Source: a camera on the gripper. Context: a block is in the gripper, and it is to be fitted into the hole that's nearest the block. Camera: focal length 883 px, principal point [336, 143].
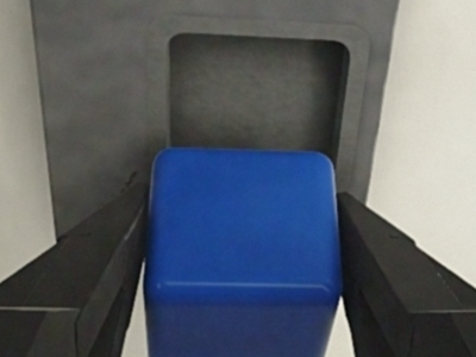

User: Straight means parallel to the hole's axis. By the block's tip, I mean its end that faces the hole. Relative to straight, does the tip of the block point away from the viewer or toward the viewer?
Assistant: toward

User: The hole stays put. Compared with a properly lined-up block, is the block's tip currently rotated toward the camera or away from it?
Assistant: The tip is rotated 14° toward the camera.

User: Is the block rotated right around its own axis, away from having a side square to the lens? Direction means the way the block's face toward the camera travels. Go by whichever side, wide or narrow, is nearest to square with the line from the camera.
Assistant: Yes

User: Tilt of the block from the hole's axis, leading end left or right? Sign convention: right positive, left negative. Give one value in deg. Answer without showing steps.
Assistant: 0

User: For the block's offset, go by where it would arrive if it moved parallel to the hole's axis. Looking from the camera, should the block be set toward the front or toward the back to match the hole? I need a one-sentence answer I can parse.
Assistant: It should be set toward the front.

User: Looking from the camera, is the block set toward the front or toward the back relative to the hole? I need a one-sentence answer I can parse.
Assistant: It is set toward the back.
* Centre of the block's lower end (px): [241, 194]
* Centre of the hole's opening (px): [255, 113]
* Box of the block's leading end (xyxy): [158, 141, 329, 239]
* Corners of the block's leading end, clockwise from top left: [158, 141], [329, 147], [311, 239], [162, 236]
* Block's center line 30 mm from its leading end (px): [240, 303]
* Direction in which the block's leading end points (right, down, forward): [-0.07, -0.78, 0.63]
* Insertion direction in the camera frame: [-0.08, -0.59, 0.80]
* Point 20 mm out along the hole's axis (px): [256, 164]
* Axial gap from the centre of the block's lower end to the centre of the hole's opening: 5.9 mm
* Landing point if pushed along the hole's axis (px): [241, 179]
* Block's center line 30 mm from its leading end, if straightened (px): [240, 282]
